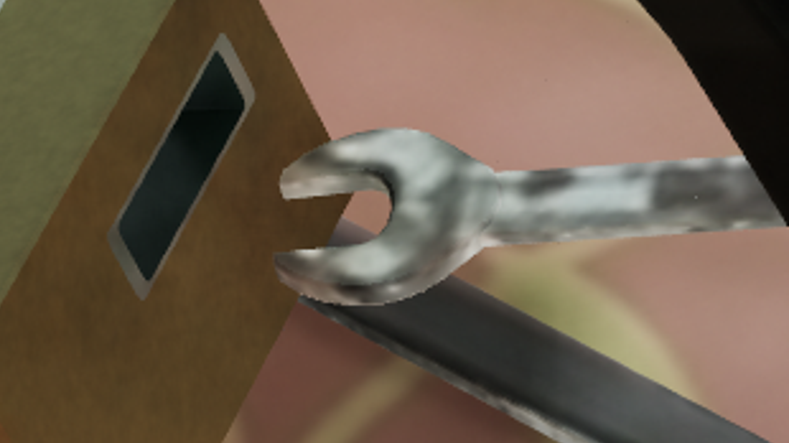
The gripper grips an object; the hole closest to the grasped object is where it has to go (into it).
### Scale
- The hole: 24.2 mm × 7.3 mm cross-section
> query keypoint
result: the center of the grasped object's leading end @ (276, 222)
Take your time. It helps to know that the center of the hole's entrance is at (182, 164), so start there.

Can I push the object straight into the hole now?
Not yet. Swing the object's rear end 2 deg down in the image and 17 deg towards the camera, pivoting on its leading end. Turn it 7 deg clockwise, as seen from its rear end. Move the object 5.5 mm up in the image and 9.3 mm towards the camera. Then slide it straight in.

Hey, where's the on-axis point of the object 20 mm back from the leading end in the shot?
(487, 210)

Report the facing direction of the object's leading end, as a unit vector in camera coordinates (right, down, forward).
[-0.94, 0.07, 0.33]

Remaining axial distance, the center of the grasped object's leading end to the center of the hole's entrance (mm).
4.2 mm

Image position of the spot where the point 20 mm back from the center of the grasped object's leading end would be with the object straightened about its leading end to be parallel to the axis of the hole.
(463, 219)
